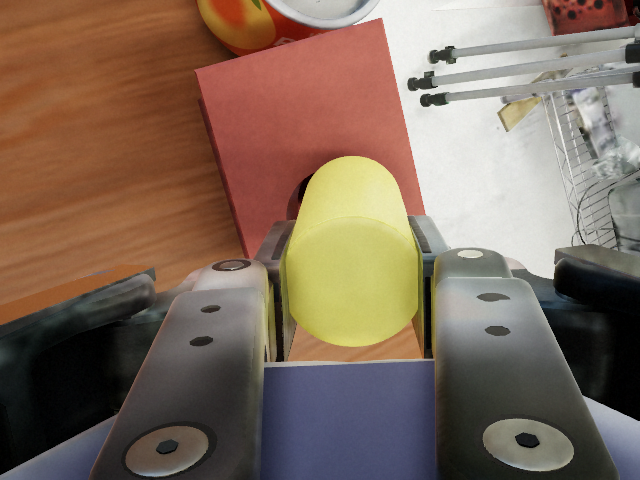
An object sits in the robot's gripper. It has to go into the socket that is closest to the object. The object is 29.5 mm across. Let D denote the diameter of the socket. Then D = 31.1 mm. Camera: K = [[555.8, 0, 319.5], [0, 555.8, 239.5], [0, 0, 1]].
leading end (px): (352, 203)
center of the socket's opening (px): (335, 217)
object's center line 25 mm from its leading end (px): (352, 230)
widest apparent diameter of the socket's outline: 99 px
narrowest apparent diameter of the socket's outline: 97 px
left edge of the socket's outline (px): (286, 217)
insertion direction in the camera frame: [0.06, -0.21, 0.98]
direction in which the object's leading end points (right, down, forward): [0.06, -0.34, 0.94]

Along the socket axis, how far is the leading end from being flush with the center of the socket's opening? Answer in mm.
Can't tell exactly when looking along the axis: probably 1 to 20 mm. A look from the side would help.
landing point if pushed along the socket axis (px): (352, 201)

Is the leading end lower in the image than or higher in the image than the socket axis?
higher

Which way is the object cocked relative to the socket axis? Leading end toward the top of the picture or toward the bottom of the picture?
up

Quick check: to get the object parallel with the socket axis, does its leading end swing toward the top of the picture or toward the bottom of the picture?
down
